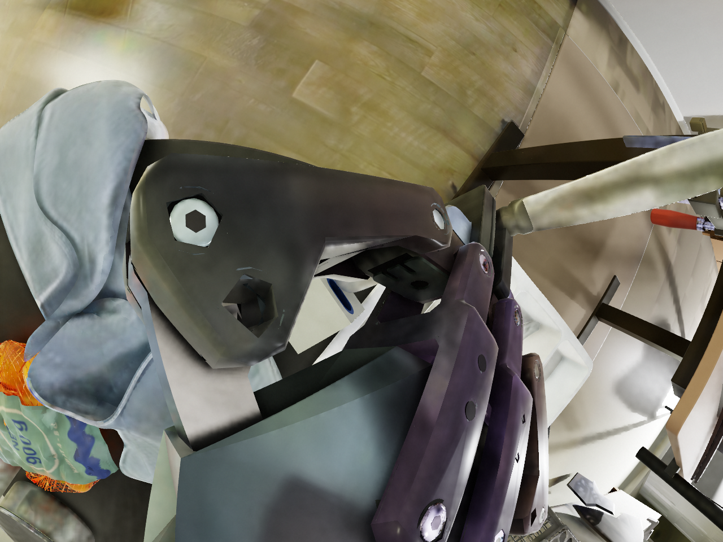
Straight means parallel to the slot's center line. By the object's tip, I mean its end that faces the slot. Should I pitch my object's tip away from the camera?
No.

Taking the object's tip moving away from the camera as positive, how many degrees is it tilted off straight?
22°

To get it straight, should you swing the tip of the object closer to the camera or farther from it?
closer

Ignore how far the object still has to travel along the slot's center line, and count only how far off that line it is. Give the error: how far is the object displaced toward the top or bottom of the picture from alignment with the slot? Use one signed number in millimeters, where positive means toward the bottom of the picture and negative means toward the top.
-9 mm

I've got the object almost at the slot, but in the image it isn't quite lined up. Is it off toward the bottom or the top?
top

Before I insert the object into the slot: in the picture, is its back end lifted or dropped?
Dropped

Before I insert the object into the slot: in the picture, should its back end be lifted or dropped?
Lifted

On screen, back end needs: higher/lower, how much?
Higher, 11°
